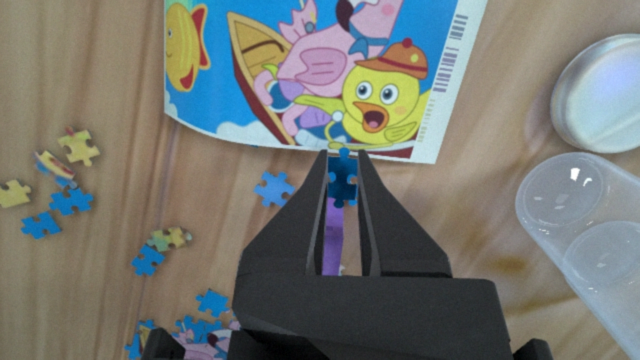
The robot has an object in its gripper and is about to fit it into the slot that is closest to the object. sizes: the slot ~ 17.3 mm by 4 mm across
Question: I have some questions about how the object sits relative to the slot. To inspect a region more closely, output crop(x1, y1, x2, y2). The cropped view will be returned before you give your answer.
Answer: crop(250, 90, 400, 240)
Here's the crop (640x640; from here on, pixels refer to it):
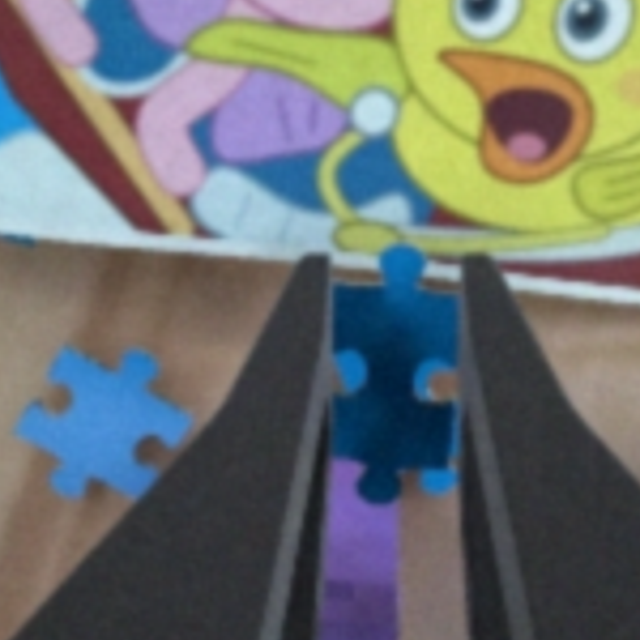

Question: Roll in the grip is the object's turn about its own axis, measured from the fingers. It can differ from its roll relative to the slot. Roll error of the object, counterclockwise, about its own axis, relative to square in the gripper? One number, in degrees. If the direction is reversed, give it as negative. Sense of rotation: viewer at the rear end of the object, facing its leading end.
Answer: -1

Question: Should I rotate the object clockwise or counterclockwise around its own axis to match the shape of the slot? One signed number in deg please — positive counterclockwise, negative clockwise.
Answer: 3

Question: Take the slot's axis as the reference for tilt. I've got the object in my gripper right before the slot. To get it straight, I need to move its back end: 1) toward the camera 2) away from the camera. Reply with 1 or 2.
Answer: 1

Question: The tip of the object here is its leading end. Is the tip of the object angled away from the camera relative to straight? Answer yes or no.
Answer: no

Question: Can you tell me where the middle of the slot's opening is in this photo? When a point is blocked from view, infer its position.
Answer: (281, 584)

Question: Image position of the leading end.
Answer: (376, 502)

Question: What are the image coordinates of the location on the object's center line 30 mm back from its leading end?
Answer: (404, 243)

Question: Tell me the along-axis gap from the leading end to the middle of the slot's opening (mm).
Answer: 12.1 mm

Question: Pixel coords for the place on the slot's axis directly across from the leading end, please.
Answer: (290, 493)

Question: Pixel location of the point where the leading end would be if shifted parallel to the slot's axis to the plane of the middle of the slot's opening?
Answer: (365, 593)
